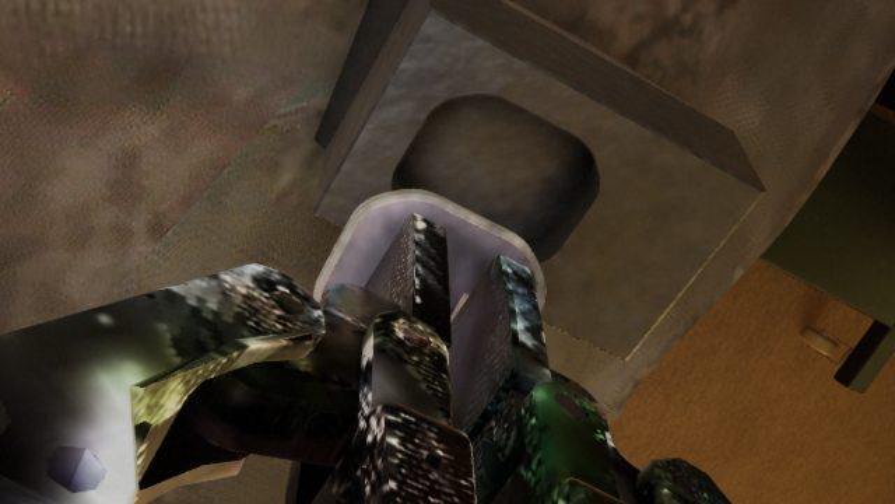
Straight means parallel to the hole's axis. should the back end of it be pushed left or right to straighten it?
left
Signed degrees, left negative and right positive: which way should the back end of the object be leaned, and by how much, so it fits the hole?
-7°
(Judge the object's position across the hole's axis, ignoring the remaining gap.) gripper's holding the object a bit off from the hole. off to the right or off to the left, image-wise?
to the left
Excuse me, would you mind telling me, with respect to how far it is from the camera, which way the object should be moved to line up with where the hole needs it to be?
Nearer the camera
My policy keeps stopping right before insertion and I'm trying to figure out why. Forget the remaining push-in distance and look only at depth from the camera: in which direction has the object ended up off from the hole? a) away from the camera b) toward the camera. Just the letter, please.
a
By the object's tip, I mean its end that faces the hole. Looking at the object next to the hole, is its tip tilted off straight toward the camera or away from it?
Its tip is tilted off away from the camera.
